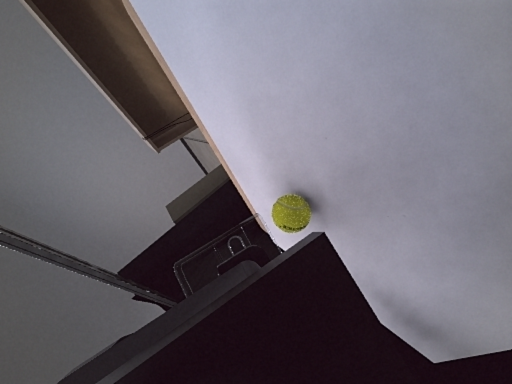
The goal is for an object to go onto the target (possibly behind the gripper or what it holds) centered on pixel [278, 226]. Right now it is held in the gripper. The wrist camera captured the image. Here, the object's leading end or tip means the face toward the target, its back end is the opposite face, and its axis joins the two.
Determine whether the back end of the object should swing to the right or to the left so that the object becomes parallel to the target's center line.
Right

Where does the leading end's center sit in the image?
(259, 247)

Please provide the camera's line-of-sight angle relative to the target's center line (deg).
74°

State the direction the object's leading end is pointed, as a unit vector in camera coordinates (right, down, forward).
[0.85, -0.46, 0.26]

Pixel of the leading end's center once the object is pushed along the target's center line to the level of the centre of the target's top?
(279, 226)

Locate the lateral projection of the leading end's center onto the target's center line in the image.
(259, 248)
